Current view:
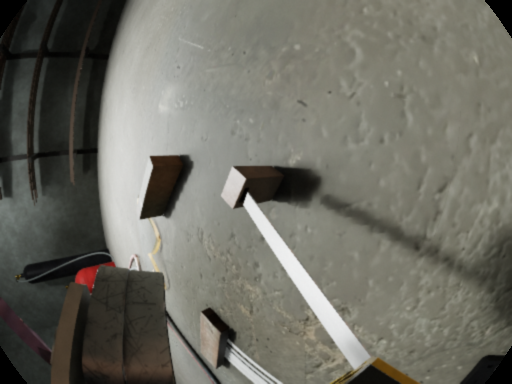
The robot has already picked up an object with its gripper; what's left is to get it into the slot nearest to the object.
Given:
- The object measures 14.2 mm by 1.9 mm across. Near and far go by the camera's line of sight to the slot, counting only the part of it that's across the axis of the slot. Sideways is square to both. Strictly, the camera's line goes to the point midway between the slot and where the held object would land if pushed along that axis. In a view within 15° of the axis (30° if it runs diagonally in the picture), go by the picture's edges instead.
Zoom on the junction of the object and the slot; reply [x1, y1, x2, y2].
[200, 140, 300, 240]
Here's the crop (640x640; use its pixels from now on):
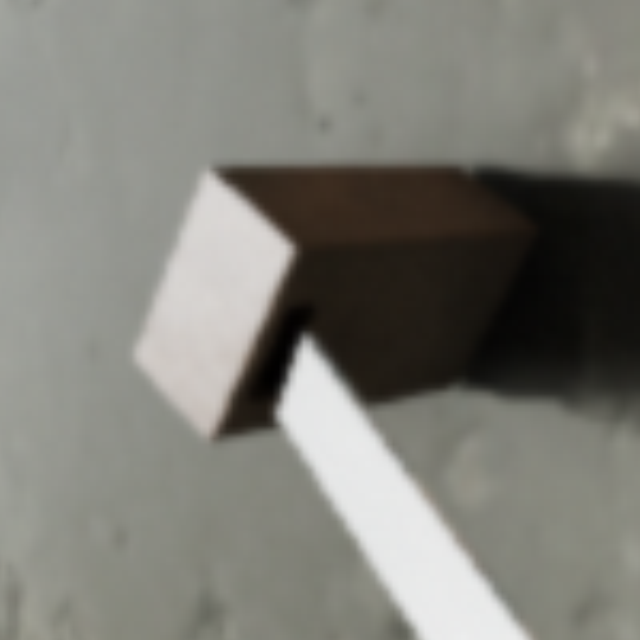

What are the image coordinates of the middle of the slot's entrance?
x=281, y=353

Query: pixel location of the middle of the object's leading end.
x=295, y=376

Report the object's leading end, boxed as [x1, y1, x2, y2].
[276, 334, 315, 416]

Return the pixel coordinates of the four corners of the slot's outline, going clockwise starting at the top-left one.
x=288, y=307, x=318, y=303, x=275, y=397, x=245, y=403

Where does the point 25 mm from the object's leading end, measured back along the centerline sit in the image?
x=356, y=465

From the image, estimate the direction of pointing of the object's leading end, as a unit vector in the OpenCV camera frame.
[-0.38, -0.47, 0.80]

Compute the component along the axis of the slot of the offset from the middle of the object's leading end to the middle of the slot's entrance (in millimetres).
8.5 mm

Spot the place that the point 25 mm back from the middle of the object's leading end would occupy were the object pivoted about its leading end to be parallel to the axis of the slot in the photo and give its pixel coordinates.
x=403, y=481

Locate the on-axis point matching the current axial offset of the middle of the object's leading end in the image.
x=314, y=386

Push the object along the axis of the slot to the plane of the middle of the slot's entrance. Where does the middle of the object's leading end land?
x=261, y=343

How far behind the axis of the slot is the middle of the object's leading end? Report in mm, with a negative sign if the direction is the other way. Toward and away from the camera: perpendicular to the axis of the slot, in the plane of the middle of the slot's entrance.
-6.6

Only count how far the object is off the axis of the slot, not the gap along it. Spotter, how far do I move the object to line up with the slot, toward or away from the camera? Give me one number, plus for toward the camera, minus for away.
-6.6 mm

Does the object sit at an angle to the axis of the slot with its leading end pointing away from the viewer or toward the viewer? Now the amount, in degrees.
away, 24°

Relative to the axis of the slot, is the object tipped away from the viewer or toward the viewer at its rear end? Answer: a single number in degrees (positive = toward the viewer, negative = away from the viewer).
24

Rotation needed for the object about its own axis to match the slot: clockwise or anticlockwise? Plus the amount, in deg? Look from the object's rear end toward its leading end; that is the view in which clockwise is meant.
Hard to tell from this view: somewhere between 8° clockwise and 24° anticlockwise. I'd look again from closer, or from another side.
